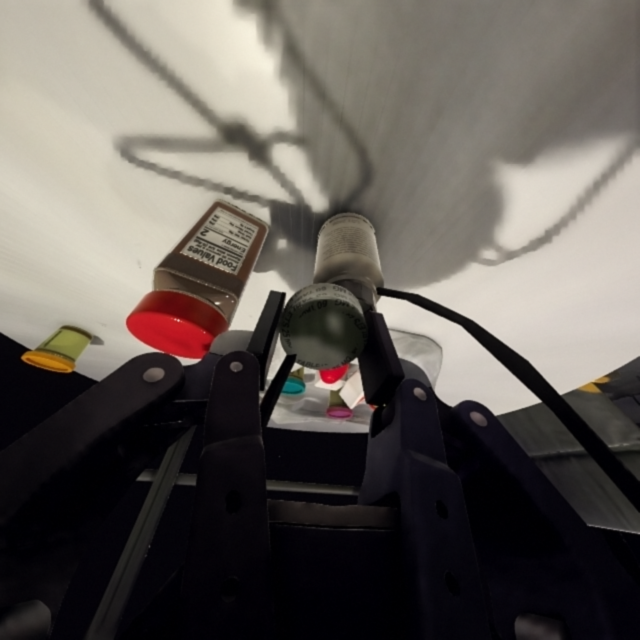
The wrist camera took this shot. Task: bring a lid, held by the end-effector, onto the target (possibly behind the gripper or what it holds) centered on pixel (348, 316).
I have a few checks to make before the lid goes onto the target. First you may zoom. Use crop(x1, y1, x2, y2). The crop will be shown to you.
crop(220, 190, 410, 380)
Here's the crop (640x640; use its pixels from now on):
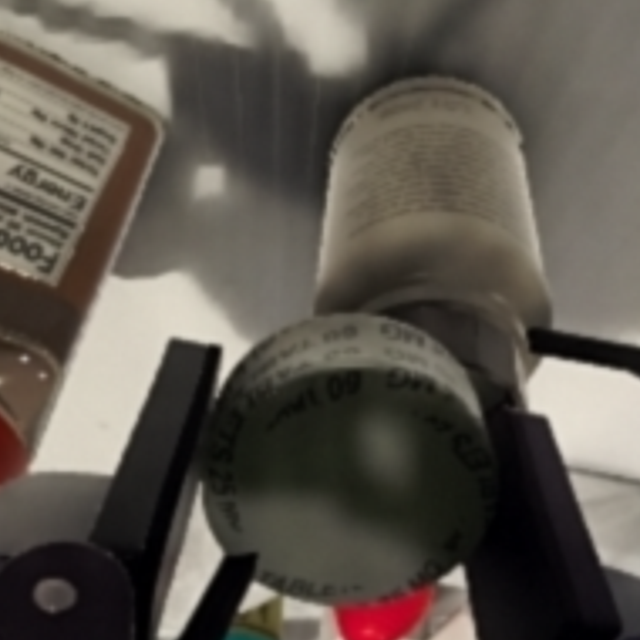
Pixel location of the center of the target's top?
[431, 425]
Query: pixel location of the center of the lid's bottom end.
[346, 440]
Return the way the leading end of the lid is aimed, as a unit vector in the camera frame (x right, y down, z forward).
[-0.03, -0.52, 0.85]
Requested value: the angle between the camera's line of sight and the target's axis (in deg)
51
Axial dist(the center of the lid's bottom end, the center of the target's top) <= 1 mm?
no
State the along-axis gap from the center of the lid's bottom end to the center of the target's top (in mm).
15.6
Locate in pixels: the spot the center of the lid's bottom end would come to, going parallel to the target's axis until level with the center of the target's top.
[351, 363]
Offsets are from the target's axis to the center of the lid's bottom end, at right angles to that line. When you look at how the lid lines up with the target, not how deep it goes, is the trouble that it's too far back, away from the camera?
No
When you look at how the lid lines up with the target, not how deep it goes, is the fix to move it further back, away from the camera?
Yes
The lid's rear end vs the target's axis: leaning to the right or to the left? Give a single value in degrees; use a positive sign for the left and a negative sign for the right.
-6
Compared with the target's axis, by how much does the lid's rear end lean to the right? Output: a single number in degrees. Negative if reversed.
6
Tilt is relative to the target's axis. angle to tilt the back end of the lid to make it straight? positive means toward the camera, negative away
-21°
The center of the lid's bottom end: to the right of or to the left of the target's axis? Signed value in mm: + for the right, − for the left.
-13.5
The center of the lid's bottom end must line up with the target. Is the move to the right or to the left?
right
